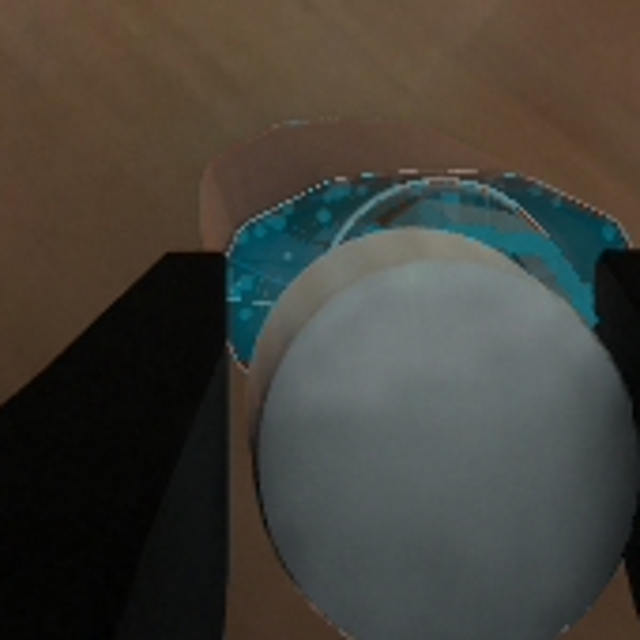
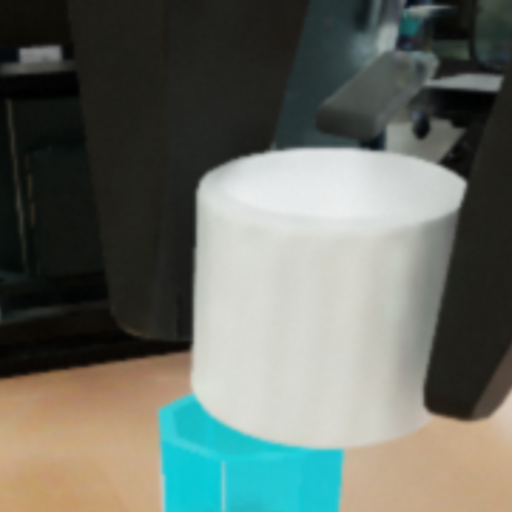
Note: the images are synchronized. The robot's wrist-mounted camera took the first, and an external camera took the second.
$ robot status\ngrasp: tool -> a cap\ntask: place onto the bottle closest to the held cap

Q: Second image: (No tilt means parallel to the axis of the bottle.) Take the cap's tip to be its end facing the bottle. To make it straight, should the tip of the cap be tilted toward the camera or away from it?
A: The tip should be tilted 5° toward the camera.

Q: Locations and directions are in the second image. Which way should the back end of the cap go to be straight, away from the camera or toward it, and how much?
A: Away from the camera, 5 degrees.

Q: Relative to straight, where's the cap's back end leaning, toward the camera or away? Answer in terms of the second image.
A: It's leaning toward the camera.

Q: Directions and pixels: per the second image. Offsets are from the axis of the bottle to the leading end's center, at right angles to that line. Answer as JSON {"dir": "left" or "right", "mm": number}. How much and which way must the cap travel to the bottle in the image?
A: {"dir": "left", "mm": 6}

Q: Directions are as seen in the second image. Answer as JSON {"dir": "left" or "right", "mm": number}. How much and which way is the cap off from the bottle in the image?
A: {"dir": "right", "mm": 6}

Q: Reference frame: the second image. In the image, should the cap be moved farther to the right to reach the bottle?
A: No
